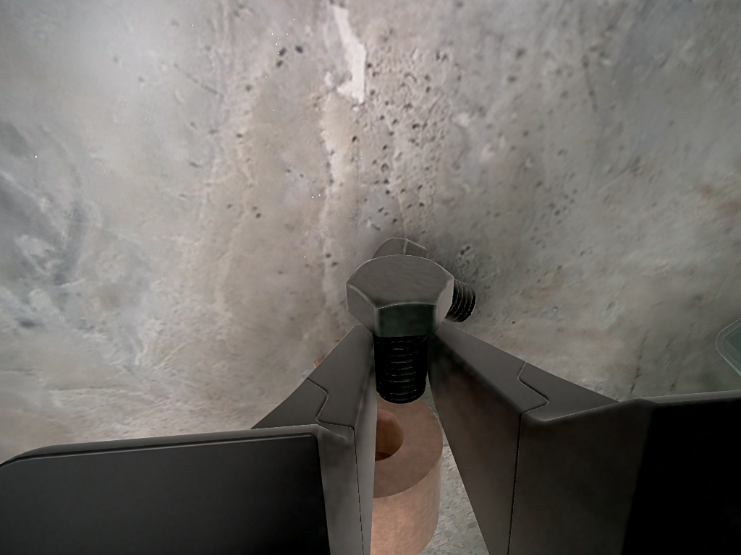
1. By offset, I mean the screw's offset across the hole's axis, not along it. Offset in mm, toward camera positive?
4.1 mm

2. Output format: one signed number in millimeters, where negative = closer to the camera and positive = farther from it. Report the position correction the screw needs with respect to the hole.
4.1

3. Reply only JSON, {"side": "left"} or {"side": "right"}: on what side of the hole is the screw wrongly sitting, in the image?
{"side": "right"}

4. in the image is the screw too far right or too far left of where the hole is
too far right

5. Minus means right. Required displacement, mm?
8.6 mm
